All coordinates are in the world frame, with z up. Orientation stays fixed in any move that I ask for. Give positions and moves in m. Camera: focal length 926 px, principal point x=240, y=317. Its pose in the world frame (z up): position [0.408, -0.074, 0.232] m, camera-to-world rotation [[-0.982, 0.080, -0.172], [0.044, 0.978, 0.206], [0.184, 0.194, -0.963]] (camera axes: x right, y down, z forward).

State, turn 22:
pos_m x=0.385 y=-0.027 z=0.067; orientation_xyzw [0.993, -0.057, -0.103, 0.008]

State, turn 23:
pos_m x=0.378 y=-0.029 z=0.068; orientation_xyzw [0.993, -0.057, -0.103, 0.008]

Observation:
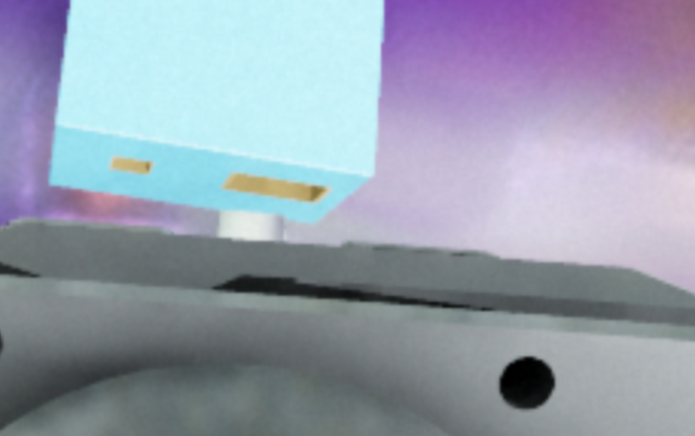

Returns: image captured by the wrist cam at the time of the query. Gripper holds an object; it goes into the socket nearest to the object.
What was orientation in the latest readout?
[0.993, -0.057, -0.103, 0.008]
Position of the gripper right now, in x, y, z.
x=0.378 y=-0.029 z=0.068
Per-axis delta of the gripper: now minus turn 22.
x=-0.007 y=-0.002 z=0.001
